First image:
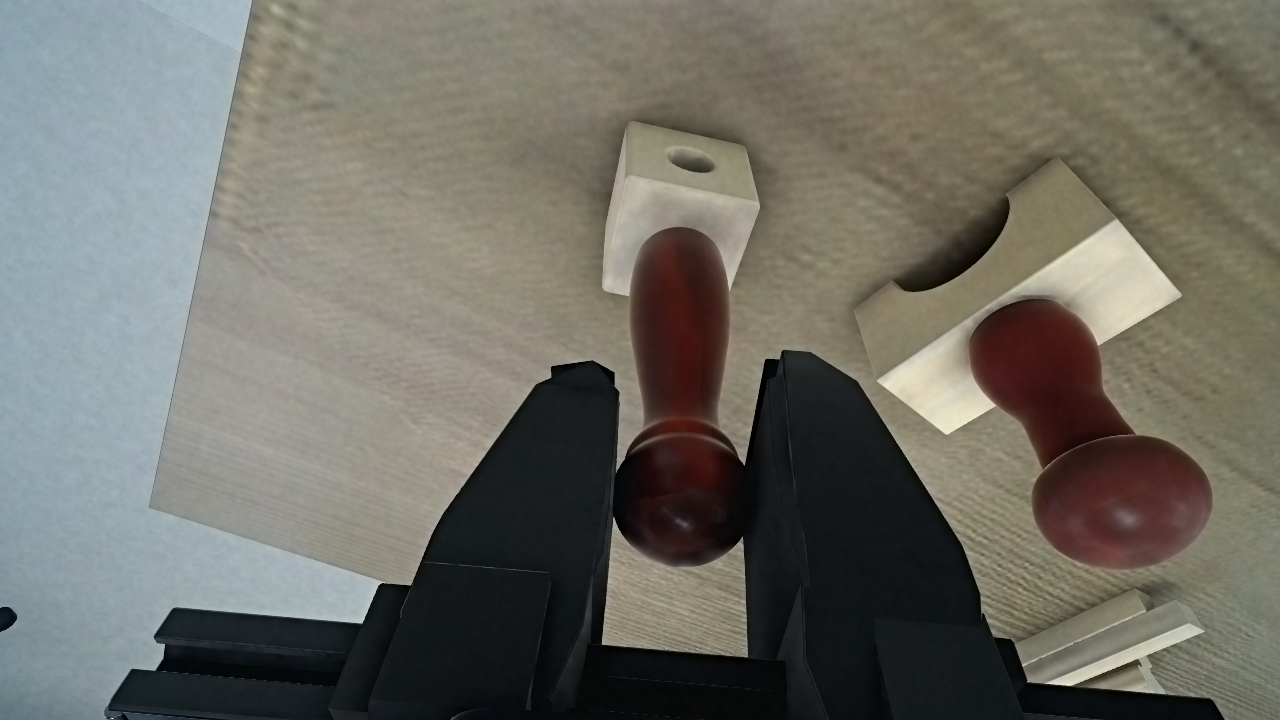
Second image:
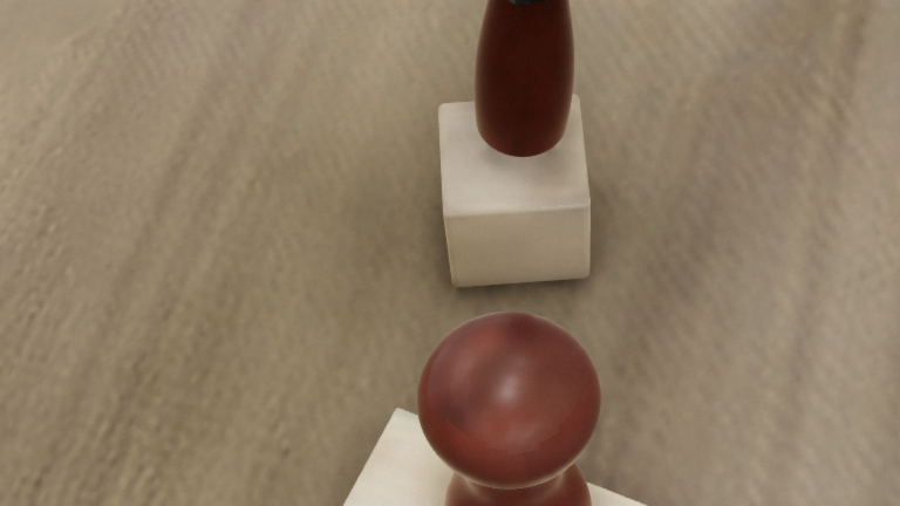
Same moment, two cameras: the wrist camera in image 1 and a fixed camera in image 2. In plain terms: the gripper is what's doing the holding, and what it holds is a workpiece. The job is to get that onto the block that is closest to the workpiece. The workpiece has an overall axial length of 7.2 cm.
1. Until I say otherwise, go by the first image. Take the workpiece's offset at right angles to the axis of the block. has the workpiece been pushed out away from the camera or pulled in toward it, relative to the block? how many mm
pulled in toward the camera, 2.1 mm

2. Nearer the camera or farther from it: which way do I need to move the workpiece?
Farther from it.

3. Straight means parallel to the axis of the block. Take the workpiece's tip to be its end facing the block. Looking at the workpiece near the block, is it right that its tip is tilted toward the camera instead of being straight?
No

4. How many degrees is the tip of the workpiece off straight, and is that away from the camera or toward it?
4°, away from the camera

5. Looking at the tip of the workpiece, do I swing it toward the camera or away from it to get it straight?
Toward
